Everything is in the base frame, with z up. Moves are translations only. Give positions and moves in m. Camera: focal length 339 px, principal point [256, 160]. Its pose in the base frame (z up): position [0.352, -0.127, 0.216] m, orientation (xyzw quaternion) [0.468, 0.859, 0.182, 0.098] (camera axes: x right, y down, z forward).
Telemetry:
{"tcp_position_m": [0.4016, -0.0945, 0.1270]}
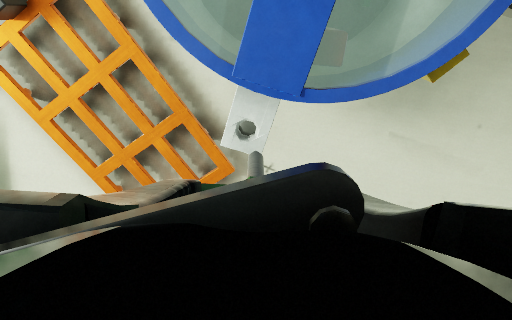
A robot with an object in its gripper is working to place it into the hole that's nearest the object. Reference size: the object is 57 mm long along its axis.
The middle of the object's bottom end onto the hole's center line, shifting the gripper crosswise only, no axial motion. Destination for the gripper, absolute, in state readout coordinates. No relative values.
[0.3978, -0.1009, 0.1270]
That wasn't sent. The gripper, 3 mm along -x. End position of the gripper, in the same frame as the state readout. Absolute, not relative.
[0.3986, -0.0945, 0.1270]
